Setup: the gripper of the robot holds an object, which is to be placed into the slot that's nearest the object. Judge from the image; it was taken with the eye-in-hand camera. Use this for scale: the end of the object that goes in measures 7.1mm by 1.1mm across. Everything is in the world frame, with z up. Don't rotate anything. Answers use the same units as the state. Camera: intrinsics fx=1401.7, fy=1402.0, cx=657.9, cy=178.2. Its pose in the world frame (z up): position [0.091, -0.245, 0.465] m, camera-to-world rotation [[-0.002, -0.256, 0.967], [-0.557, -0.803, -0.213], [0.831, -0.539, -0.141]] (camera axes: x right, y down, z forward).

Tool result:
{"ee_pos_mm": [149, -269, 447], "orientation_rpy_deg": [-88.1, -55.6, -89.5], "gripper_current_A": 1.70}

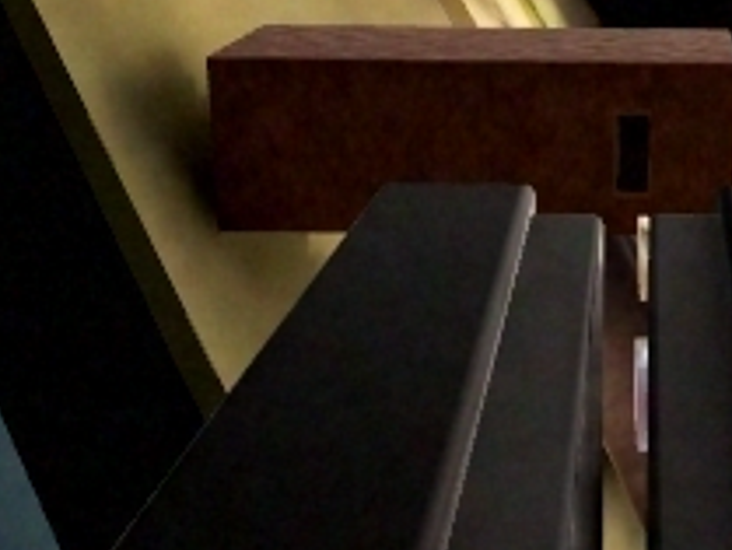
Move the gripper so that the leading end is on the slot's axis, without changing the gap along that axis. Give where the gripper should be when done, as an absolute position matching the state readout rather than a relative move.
[149, -267, 446]

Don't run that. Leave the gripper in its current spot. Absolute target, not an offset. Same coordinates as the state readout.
[149, -269, 447]

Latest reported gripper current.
1.70 A
